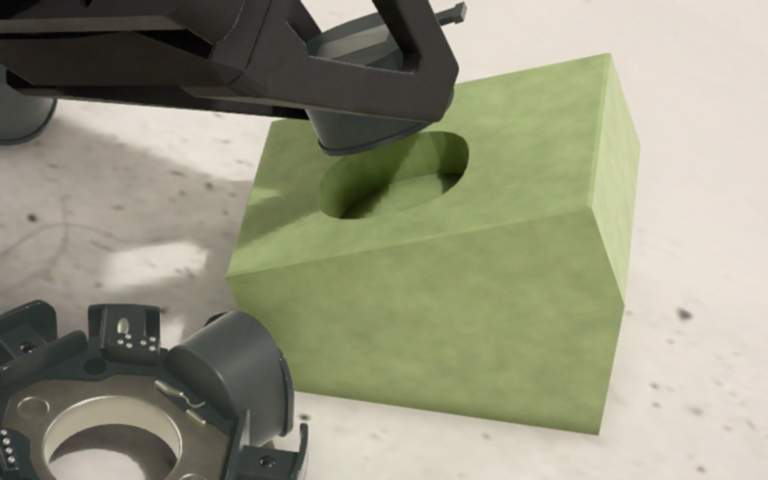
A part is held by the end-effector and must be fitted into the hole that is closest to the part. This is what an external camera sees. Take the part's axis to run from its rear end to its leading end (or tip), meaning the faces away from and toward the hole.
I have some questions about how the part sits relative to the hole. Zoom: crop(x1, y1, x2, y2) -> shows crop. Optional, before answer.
crop(310, 0, 590, 280)
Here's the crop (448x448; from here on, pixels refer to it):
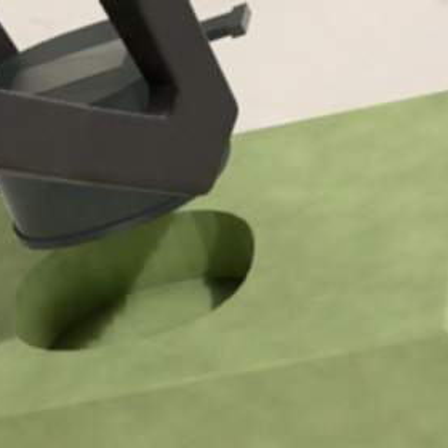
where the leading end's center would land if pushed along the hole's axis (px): (151, 261)
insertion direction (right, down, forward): [0.31, 0.79, 0.53]
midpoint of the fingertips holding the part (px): (125, 150)
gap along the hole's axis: 13 mm
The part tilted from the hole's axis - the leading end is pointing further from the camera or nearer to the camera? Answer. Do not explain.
nearer
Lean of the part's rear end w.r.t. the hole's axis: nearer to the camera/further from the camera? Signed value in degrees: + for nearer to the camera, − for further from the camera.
-7
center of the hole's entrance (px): (132, 279)
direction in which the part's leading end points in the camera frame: [0.39, 0.82, 0.43]
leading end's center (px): (124, 189)
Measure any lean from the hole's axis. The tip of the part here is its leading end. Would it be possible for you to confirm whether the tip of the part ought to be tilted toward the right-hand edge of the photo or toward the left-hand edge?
It ought to be tilted toward the left-hand edge.
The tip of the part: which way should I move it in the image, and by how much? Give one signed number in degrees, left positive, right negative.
4°
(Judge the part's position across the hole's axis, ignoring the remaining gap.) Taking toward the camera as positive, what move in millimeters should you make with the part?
3 mm
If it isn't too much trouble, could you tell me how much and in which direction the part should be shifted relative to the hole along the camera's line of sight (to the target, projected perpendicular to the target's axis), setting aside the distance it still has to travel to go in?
3 mm toward the camera
